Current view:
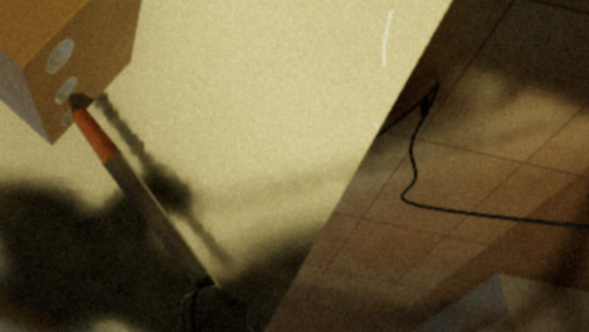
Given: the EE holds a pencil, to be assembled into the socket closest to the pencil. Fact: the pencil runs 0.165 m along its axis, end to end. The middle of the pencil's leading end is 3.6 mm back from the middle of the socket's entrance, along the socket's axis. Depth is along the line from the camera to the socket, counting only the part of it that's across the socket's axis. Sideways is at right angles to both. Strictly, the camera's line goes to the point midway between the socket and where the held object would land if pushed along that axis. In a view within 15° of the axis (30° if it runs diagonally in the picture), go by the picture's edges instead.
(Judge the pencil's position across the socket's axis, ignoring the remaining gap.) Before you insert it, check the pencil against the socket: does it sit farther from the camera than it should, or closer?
Closer

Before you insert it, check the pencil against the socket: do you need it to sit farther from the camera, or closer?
Farther
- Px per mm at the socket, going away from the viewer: 1.2
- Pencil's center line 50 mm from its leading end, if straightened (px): x=191, y=219

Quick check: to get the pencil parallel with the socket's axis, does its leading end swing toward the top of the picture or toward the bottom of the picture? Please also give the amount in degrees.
Down, 11.1°

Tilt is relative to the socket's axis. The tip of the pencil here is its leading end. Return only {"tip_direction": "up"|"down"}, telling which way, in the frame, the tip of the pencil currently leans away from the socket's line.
{"tip_direction": "up"}

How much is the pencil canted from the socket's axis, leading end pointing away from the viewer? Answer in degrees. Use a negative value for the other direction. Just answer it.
-1.4
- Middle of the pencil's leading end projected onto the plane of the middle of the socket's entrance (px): x=60, y=93

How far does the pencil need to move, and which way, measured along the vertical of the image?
1.7 mm toward the top

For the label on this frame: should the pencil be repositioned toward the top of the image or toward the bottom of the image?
Top
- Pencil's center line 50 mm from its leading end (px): x=171, y=236
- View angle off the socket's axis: 73.5°
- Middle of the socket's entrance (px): x=66, y=90
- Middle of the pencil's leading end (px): x=70, y=103
